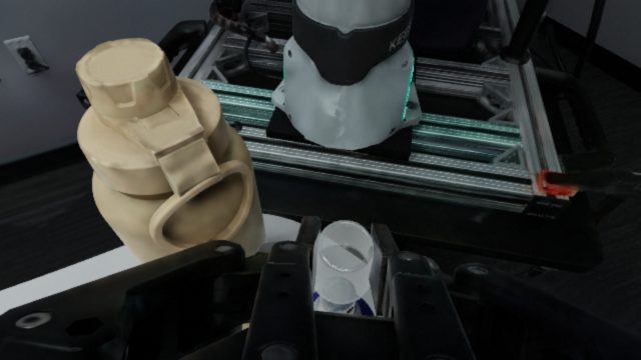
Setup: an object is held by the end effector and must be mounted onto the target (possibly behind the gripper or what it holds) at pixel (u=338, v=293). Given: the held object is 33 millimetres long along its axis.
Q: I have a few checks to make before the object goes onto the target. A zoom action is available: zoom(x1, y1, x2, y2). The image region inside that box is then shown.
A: zoom(270, 210, 420, 360)
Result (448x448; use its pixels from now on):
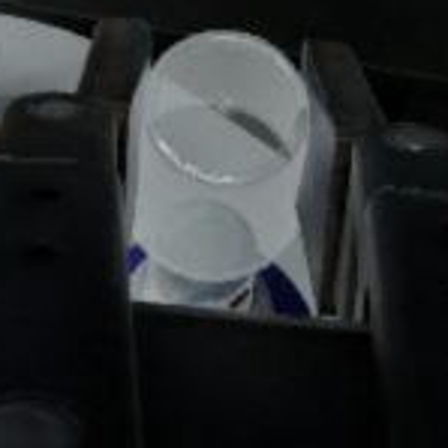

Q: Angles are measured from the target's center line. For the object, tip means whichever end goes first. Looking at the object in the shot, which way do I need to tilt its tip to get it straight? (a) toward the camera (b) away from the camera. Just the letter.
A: a

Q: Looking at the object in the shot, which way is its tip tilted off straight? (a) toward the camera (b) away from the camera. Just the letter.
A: b

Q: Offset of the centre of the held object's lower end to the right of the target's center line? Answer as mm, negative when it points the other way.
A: 0

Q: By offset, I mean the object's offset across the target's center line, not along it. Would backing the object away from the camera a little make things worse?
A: Yes

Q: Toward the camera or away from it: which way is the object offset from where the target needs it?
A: Away

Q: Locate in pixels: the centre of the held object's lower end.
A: (211, 187)

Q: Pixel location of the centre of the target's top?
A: (203, 248)

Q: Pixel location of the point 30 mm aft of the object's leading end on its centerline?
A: (224, 113)

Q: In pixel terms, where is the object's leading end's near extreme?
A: (200, 281)

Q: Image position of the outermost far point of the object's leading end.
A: (222, 102)

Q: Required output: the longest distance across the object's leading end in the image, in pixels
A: 187 px

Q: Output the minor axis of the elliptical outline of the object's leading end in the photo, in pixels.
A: 179 px

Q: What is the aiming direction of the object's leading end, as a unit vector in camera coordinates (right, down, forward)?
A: [-0.01, 0.52, 0.85]

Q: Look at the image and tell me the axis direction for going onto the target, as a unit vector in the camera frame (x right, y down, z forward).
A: [-0.01, 0.63, 0.78]

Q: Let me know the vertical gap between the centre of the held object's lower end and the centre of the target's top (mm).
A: 18 mm

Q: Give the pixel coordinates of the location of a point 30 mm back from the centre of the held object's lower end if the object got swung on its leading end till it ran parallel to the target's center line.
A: (224, 85)

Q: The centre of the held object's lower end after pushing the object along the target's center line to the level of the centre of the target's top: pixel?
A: (205, 237)

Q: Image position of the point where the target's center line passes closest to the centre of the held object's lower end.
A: (209, 199)
